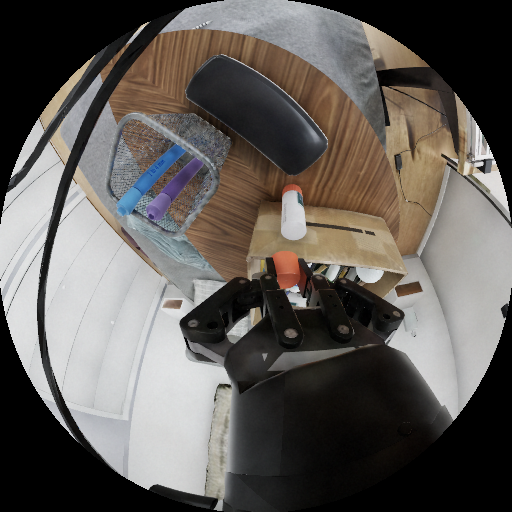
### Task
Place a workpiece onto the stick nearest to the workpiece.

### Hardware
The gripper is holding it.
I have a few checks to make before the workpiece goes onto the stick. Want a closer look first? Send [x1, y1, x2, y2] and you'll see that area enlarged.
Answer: [250, 220, 350, 320]
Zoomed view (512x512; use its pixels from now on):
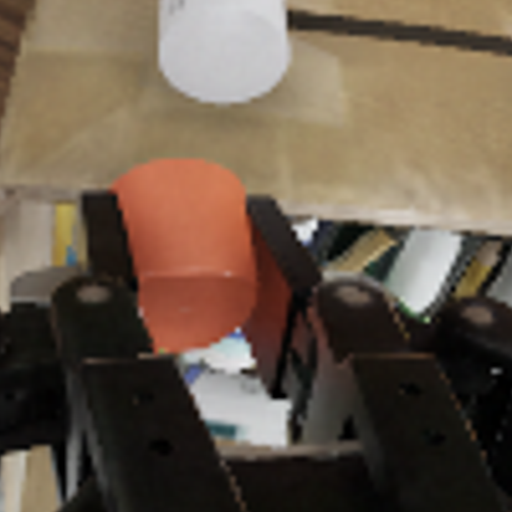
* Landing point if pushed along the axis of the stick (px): [178, 103]
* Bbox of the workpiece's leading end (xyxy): [102, 157, 247, 249]
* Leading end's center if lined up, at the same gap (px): [225, 161]
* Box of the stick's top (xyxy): [158, 6, 289, 103]
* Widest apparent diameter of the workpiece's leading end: 146 px
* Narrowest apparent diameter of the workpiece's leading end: 92 px
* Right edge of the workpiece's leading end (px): [247, 201]
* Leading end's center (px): [174, 206]
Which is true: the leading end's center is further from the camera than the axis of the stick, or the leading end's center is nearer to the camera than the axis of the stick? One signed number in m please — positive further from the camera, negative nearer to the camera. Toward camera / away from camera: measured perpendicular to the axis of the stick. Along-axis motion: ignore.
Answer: 0.013
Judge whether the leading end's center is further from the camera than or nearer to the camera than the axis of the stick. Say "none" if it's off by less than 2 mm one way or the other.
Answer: Further
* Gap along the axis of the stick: 0.028 m
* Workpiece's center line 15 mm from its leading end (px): [180, 270]
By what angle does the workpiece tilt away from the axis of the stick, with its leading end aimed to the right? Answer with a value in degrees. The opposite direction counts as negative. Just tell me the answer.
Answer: -6
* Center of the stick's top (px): [224, 57]
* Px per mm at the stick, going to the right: 5.0
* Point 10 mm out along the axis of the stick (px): [224, 92]
